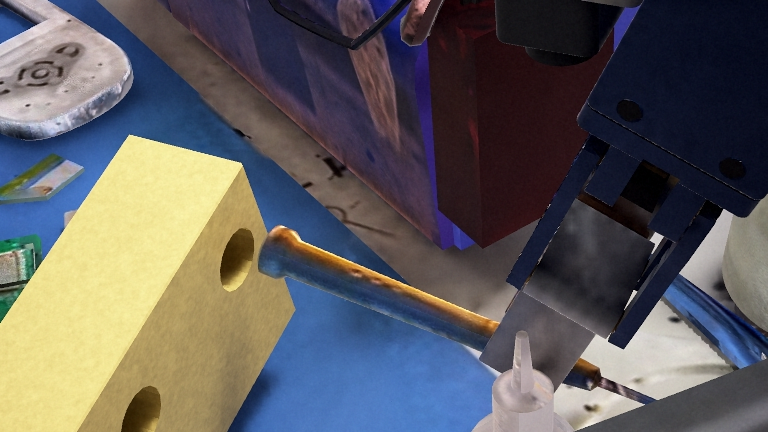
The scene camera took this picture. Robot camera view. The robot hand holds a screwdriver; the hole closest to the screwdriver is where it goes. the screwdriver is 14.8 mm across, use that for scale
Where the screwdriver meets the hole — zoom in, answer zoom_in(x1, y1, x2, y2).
zoom_in(120, 30, 440, 350)
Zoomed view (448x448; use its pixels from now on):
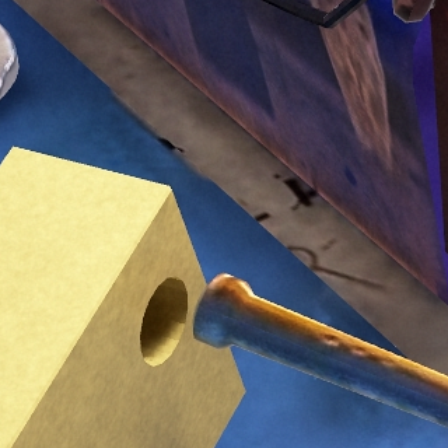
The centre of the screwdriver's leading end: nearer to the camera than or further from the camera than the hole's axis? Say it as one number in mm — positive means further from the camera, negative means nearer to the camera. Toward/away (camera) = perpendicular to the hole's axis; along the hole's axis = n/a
0.3
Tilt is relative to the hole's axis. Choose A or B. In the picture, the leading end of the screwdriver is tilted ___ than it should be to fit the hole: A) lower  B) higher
B
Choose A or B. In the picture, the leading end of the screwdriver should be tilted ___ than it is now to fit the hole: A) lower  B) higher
A
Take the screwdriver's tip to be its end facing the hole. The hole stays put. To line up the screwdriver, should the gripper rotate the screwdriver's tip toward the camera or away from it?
Rotate the tip 9° away from the camera.
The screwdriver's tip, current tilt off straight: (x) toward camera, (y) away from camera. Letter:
x
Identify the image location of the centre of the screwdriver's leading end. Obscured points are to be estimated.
(204, 304)
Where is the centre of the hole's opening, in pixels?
(164, 321)
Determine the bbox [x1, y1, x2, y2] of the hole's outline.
[140, 276, 187, 366]
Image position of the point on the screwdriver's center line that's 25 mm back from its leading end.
(314, 348)
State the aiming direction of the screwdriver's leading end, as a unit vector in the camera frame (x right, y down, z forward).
[-0.91, -0.35, 0.24]
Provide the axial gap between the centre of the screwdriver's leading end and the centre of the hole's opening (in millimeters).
7.7
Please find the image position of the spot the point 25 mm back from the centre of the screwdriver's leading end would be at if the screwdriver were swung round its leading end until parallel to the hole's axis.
(313, 334)
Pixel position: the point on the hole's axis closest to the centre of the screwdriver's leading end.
(196, 330)
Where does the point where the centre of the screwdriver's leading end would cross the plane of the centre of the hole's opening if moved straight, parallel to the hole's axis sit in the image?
(172, 295)
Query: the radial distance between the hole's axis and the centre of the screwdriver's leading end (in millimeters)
5.5
